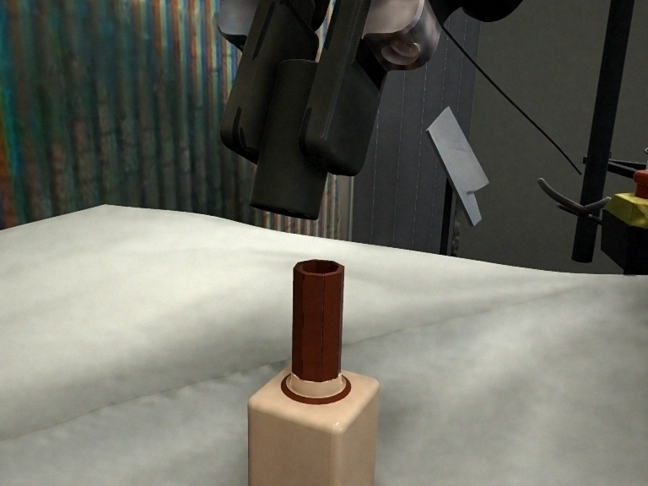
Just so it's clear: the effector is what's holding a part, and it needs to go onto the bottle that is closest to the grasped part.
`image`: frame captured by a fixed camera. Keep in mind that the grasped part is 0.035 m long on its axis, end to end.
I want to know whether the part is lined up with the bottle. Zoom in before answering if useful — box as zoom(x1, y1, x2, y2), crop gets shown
zoom(160, 30, 470, 340)
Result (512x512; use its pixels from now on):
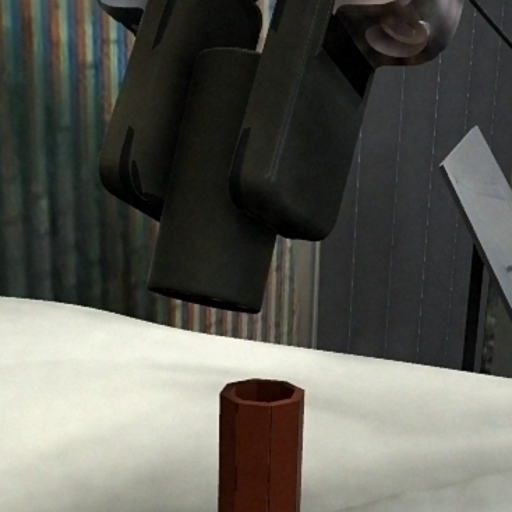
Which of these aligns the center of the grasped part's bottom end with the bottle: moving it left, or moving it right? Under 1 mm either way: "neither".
Right
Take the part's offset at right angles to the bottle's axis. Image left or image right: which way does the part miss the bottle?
Image left
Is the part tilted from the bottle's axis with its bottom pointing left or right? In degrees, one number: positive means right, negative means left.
-11
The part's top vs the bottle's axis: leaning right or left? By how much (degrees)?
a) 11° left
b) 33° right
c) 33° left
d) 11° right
d
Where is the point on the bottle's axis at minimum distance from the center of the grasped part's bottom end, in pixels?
(264, 303)
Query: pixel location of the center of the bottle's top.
(262, 391)
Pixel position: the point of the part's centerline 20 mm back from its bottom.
(232, 166)
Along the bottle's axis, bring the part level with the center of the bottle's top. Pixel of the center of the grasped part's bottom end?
(202, 389)
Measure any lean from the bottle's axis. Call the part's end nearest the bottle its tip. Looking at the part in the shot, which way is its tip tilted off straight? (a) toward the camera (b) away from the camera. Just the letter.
a
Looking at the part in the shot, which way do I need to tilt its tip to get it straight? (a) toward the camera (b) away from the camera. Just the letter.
b
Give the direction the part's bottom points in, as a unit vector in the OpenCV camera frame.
[-0.21, 0.98, -0.04]
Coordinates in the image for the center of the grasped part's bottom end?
(203, 301)
